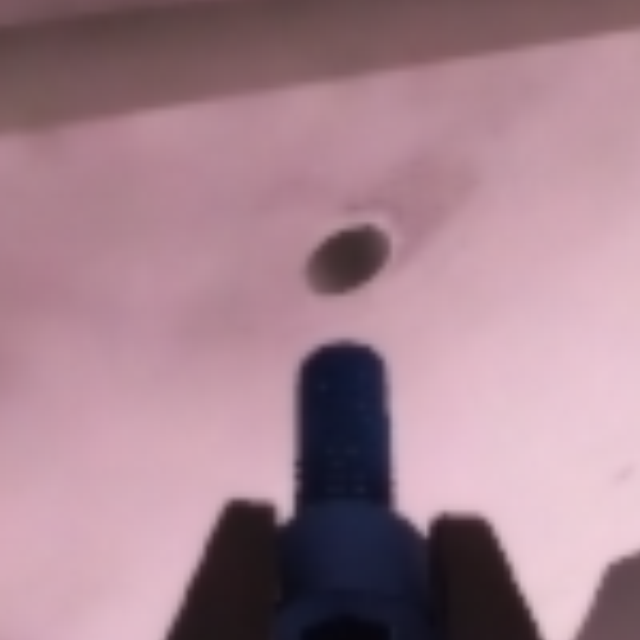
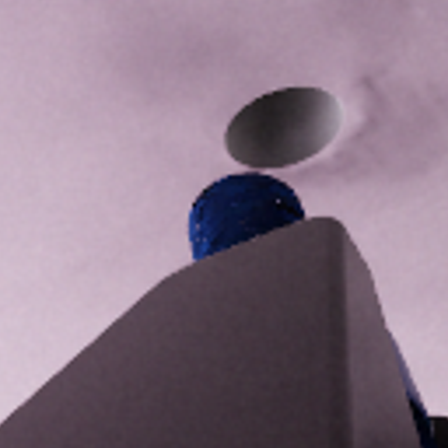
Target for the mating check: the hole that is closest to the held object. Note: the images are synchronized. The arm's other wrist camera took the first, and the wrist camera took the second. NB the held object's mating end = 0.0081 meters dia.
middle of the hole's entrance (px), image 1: (348,262)
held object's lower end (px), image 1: (342,370)
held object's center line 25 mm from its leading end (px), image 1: (346,610)
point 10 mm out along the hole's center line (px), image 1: (395,338)
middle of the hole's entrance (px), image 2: (284,130)
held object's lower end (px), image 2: (244,220)
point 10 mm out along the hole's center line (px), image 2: (320,235)
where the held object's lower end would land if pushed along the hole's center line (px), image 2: (215,123)
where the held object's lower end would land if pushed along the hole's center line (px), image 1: (302,300)
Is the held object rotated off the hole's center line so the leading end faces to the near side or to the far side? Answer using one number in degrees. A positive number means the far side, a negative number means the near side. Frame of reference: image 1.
18
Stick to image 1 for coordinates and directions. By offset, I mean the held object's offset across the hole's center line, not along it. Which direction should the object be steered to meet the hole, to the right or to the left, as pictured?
It should be steered to the right.
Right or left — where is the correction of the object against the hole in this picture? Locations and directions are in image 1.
Right
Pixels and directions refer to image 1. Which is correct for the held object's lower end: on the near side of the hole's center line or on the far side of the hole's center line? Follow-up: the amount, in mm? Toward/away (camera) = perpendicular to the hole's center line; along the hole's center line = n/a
far side, 1 mm
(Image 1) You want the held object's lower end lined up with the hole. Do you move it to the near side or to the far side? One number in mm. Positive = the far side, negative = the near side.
-1
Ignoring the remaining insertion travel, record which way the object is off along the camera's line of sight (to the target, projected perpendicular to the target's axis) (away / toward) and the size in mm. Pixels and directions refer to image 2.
Toward, 3 mm
